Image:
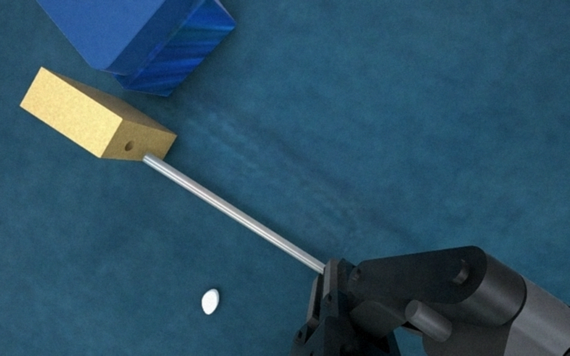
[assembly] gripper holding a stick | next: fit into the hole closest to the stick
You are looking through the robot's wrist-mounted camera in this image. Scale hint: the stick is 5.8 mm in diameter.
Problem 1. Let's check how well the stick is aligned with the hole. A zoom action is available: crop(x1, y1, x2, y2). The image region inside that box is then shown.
crop(110, 120, 210, 220)
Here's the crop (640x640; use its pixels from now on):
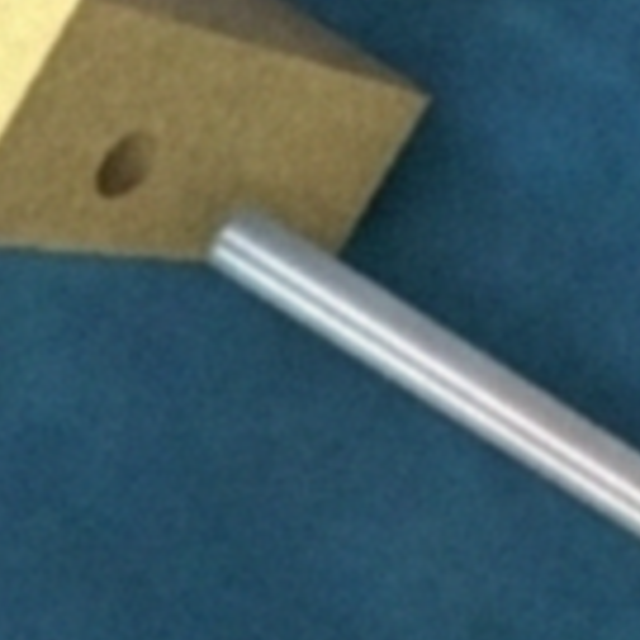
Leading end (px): [229, 233]
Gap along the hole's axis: 10 mm
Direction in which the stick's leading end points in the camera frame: [-0.84, -0.54, 0.00]
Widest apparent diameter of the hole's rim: 81 px
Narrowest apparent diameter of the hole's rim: 45 px

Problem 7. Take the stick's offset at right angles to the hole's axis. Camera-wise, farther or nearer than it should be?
Farther

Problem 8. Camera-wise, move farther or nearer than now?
Nearer
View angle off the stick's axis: 65°
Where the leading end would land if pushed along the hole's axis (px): [132, 170]
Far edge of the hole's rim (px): [146, 176]

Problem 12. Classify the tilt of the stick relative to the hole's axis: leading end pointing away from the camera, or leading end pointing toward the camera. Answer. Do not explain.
Toward

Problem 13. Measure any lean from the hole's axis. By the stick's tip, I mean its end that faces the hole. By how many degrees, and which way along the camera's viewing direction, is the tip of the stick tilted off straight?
3° toward the camera
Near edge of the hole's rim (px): [108, 151]
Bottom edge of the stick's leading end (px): [207, 261]

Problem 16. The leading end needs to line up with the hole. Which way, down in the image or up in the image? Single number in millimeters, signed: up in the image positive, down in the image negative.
0
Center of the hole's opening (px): [127, 164]
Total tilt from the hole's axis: 3°
